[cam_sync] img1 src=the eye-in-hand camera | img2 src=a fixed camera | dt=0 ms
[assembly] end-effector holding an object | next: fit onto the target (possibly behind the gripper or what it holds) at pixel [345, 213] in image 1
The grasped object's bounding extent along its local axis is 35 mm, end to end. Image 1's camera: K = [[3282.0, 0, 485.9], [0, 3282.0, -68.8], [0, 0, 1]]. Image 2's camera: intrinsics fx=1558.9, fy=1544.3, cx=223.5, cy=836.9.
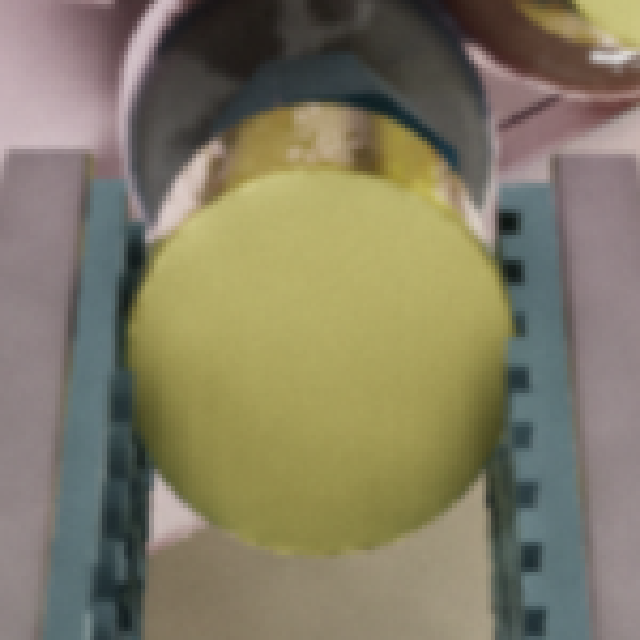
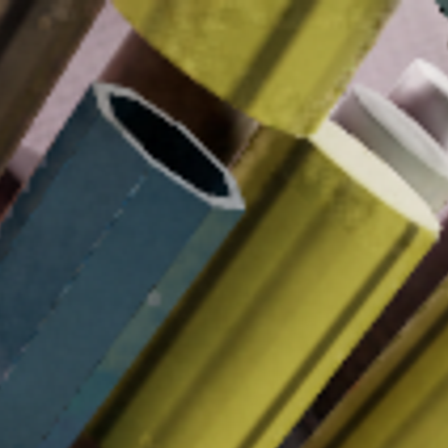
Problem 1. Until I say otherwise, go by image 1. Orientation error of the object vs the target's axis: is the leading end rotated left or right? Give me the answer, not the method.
right

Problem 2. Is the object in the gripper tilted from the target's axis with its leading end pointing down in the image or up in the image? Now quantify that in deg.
down, 1°

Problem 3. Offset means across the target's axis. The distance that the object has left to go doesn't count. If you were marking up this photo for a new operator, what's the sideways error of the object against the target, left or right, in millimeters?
Left, 2.3 mm

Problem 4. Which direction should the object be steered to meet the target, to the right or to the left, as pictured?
It should be steered to the right.

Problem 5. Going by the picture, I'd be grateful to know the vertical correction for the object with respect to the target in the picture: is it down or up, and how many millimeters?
Up, 2.5 mm
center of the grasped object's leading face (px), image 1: (318, 270)
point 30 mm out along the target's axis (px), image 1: (382, 284)
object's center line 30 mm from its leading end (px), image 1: (321, 347)
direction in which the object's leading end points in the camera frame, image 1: [-0.06, -0.03, 1.00]
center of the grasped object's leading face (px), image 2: (208, 55)
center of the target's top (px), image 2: (170, 146)
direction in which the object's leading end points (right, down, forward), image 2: [-0.55, 0.64, 0.53]
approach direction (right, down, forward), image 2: [-0.60, 0.61, 0.52]
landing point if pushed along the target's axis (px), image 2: (149, 140)
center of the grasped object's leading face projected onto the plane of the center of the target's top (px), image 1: (310, 251)
